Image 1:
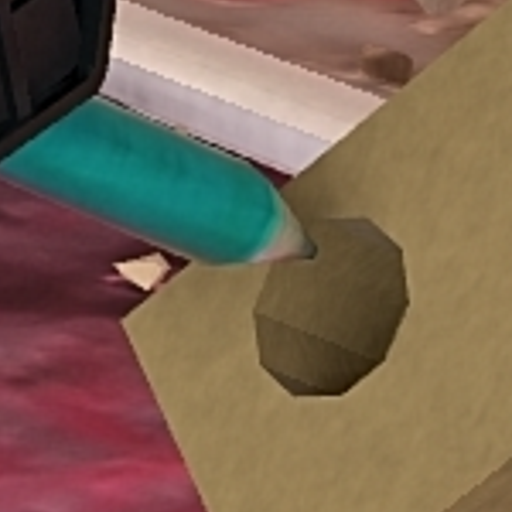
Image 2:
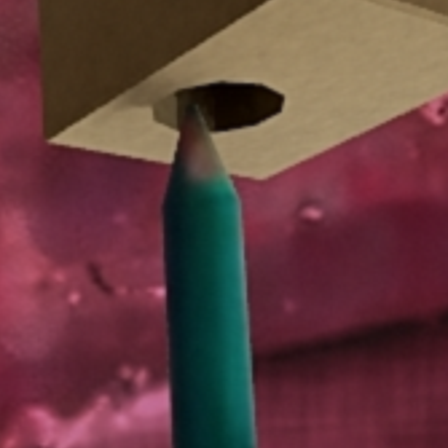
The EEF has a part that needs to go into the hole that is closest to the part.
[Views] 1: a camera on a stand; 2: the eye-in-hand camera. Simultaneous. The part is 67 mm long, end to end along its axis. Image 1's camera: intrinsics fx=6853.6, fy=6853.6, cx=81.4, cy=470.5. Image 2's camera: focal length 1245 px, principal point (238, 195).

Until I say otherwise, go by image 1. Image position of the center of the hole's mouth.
(330, 307)

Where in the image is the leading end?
(312, 252)

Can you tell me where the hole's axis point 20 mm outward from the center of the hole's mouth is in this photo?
(140, 228)

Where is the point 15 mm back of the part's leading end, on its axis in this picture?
(168, 190)

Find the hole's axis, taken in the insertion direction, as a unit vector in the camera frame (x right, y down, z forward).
[0.61, 0.22, 0.76]

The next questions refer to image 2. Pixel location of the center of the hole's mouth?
(218, 108)

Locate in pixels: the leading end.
(192, 106)

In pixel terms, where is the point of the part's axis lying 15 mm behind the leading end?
(200, 270)

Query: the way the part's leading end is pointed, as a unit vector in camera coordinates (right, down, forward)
[-0.06, -0.95, 0.31]

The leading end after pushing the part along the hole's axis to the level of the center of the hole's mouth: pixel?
(191, 98)

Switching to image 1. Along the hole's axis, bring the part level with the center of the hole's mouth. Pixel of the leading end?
(319, 255)

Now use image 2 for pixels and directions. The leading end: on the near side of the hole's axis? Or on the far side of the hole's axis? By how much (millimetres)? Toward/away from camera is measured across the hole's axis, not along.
3 mm to the near side

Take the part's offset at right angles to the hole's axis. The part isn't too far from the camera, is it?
No, it isn't.
